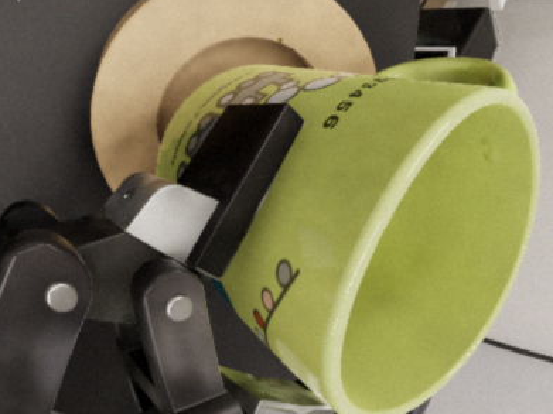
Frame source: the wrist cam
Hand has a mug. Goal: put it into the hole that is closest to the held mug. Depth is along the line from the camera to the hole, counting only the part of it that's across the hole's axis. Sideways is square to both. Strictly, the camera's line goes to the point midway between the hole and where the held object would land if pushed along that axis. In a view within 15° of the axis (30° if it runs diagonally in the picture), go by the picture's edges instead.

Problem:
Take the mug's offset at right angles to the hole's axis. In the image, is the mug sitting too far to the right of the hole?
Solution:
No
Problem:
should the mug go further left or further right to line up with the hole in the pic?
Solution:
further right
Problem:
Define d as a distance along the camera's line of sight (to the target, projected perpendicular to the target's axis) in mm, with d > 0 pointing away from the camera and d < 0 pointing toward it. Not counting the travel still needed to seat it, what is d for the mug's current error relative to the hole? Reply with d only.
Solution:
3.0
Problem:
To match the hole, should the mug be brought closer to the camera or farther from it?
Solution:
Closer
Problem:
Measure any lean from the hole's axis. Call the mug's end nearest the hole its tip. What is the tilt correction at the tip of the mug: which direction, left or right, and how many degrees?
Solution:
Right, 16.3°
